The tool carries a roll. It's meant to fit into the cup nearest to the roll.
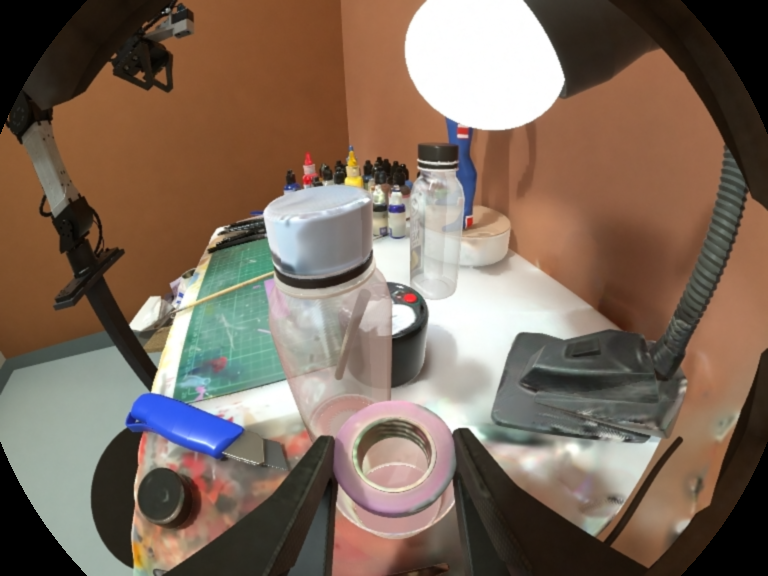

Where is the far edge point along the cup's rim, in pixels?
(392, 416)

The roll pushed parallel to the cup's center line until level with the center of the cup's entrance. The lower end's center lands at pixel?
(395, 470)

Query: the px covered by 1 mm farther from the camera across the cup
2.2

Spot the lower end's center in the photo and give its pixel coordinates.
(395, 466)

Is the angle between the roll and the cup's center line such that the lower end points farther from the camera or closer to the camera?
Farther

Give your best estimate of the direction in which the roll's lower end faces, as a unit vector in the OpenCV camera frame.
[0.04, 0.78, 0.62]

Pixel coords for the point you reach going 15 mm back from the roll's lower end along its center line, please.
(394, 454)

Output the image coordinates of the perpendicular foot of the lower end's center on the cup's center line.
(394, 466)

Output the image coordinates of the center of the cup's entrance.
(394, 471)
